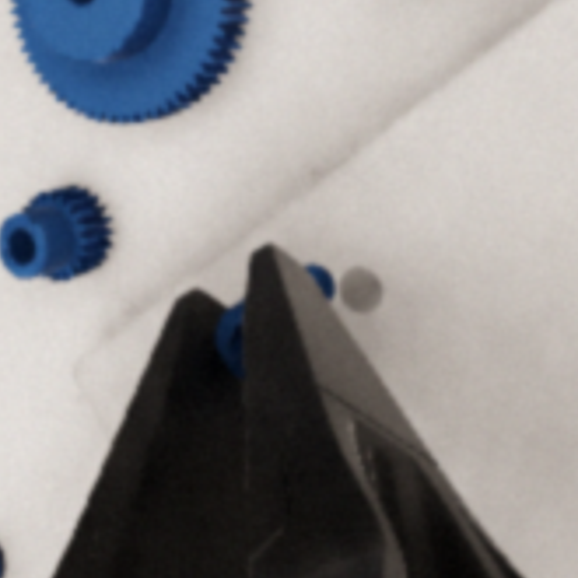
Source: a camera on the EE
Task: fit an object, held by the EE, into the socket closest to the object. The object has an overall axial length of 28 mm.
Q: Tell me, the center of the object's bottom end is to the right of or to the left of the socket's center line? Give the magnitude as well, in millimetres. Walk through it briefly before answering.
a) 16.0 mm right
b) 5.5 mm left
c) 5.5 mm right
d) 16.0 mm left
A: Leading end at (315, 284), socket at (360, 290)
Gap along the axis ≈ 9.1 mm
Pushed straight in, it lands at (333, 271)
Its miss has a component of 26.6 px to the left
Scale that way ≈ 4.85 px/mm
Offset = 26.6 / 4.85 = 5.5 mm
Answer: b
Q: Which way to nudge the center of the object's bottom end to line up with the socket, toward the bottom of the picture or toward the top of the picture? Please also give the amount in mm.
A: 2.9 mm down
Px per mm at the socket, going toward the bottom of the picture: 5.1
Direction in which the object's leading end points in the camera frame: [0.39, -0.10, 0.92]
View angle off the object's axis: 28 degrees
